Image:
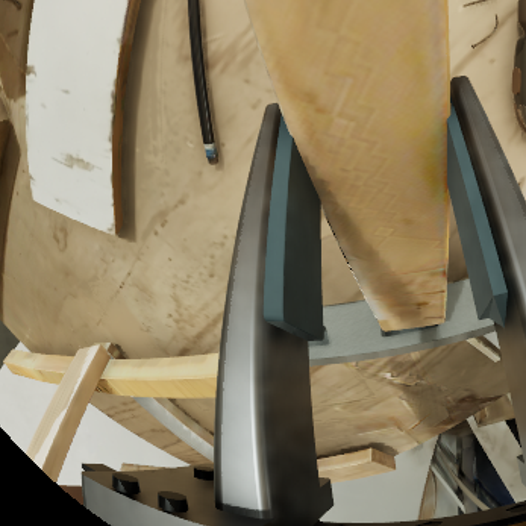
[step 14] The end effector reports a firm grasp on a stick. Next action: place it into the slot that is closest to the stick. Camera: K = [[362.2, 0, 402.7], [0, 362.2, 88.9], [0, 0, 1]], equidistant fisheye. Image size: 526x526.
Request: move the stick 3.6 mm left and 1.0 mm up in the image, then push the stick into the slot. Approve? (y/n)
No. Swing the stick's back end 5° down in the image, pivoting on its leading end. Twist it 4° counterclockwise, as seen from its back end. Then make that move, and guide it straight in.

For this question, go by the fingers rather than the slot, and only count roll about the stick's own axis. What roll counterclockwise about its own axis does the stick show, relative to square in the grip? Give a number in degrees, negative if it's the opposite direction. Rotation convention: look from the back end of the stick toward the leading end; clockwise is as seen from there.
0
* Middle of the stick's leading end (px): [412, 318]
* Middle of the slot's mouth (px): [408, 322]
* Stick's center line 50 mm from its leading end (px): [404, 286]
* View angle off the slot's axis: 10°
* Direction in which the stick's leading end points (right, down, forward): [0.08, 0.78, 0.62]
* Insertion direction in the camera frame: [0.08, 0.72, 0.69]
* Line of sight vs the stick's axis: 16°
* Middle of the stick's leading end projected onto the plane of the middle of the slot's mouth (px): [414, 324]
